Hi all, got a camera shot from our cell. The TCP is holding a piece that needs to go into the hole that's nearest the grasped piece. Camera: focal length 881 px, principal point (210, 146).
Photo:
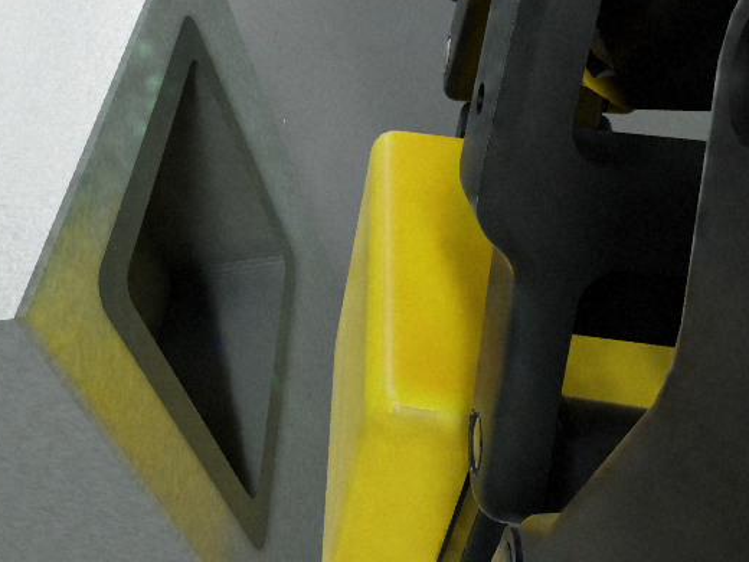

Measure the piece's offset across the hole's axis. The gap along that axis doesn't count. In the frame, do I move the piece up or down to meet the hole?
up
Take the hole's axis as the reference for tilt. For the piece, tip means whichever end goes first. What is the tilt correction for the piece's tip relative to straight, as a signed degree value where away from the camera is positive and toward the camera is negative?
+16.7°
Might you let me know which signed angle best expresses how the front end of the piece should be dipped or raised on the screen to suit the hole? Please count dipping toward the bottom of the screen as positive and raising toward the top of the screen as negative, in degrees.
+14.2°
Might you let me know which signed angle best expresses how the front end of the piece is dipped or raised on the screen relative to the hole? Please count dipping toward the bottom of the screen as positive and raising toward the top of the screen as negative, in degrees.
-14.2°
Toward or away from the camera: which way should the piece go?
Away from the camera
